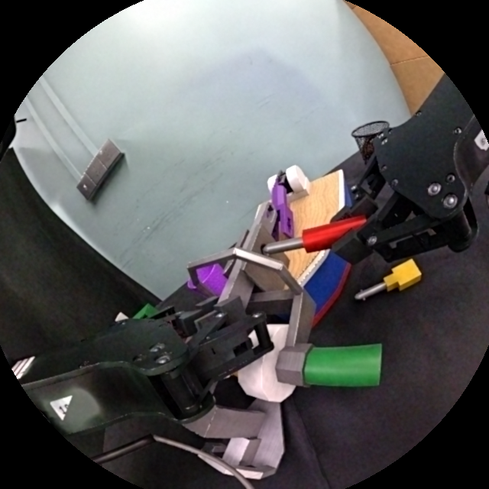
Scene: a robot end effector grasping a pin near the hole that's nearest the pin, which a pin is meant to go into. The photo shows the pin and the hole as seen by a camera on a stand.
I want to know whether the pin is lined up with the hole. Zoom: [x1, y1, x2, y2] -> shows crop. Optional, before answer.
[220, 190, 320, 290]
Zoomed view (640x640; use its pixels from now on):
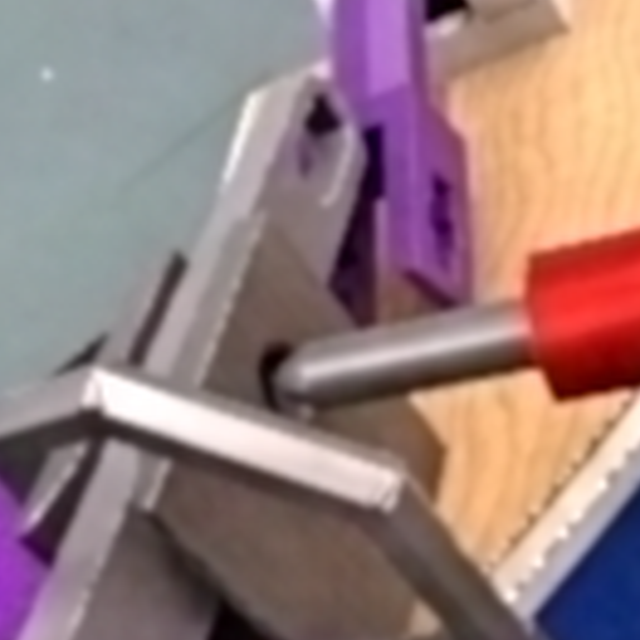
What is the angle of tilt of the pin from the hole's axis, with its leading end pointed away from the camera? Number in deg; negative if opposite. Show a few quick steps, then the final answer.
If it were straight, the pin would be seen about 57° from end-on
It's seen about 61° from end-on
Its rear end leans 61 - 57 = 4° away from the camera, so its leading end points toward the camera
Final answer: -4
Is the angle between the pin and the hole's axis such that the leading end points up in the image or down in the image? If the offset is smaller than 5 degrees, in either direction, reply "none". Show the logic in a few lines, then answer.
Leading end at (284, 384)
30 mm back along its center line: (521, 335)
If it were straight, that would be at (510, 320)
The difference has a component of 16.7 px down in the image
At about 9.4 px/mm, that's 16.7 / 9.4 = 1.8 mm
Its rear end leans asin(1.8 / 30) = 3° that way, so its leading end points up in the image
Final answer: none
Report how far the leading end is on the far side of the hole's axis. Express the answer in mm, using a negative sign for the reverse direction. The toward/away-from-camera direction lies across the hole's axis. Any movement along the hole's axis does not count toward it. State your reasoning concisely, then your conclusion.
Leading end at (284, 384), hole at (286, 383)
Gap along the axis ≈ 4.1 mm
Pushed straight in, it lands at (256, 391)
Its miss has a component of 30.4 px toward the camera
Scale that way ≈ 4.54 px/mm
Offset = 30.4 / 4.54 = 6.7 mm
Final answer: -6.7
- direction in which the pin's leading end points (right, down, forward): [-0.79, 0.19, 0.58]
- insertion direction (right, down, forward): [-0.74, 0.24, 0.63]
